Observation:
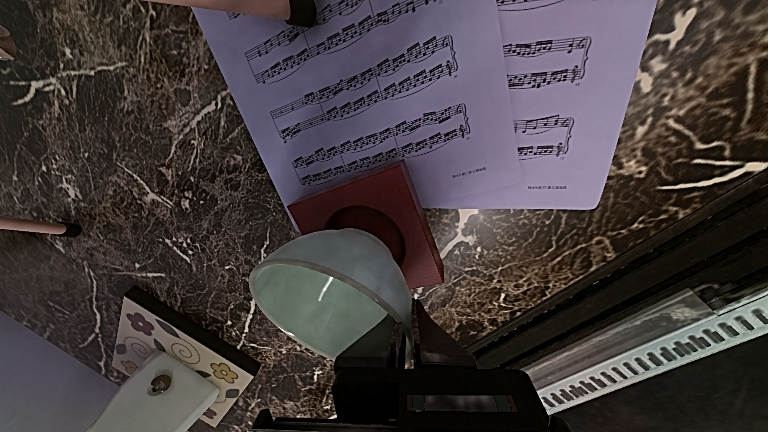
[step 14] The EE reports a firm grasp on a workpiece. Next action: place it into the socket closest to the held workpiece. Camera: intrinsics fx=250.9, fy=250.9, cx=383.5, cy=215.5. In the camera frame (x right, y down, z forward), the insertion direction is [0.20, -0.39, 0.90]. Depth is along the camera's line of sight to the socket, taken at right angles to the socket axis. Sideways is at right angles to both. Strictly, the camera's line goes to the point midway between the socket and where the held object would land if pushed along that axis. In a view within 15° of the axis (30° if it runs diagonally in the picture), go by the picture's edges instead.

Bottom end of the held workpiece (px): [361, 253]
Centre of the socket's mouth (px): [362, 246]
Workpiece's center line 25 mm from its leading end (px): [348, 278]
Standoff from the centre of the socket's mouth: 9.4 mm
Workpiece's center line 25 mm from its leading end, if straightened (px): [351, 271]
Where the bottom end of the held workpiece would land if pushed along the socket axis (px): [364, 248]

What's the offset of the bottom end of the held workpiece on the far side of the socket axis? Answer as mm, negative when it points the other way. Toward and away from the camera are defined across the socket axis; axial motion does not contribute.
0.9

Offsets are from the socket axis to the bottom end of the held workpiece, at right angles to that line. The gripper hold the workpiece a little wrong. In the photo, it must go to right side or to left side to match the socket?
Left side

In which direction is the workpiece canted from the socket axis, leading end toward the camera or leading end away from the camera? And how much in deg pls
Toward, 17.9°
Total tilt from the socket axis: 18.0°
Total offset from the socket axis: 1.9 mm
